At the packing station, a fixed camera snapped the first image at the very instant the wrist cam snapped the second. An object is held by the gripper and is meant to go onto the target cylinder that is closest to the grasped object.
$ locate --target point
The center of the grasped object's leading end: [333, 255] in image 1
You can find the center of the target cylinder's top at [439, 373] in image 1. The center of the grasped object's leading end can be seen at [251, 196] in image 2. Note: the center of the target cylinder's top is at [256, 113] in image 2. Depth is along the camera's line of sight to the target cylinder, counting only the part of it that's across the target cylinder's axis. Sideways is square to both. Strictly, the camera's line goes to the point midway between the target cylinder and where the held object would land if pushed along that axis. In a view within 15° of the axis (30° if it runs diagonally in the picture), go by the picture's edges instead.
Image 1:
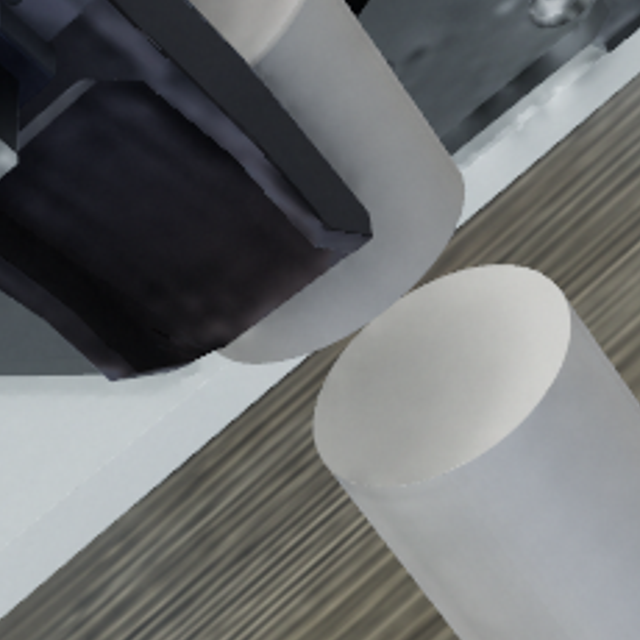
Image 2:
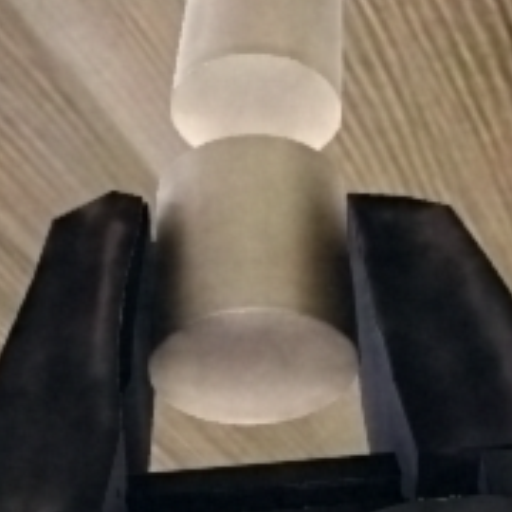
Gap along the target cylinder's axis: 18.3 mm
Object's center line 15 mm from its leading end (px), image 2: [253, 280]
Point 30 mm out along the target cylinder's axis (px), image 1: [288, 166]
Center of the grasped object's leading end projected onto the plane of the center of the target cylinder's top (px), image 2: [258, 106]
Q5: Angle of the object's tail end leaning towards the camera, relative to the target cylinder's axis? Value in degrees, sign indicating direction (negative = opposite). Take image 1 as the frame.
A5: -5
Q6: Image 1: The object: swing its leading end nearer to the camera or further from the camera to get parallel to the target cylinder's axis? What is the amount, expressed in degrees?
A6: 5° further
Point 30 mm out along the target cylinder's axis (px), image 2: [244, 269]
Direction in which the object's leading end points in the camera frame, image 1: [0.53, 0.70, 0.49]
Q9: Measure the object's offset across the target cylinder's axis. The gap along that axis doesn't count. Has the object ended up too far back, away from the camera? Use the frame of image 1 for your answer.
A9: Yes
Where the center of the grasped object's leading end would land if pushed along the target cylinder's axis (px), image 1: [423, 378]
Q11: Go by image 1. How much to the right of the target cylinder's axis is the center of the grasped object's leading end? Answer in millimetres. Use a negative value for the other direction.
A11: -1.6
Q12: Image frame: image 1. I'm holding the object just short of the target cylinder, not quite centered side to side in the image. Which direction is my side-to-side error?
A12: Leftward.
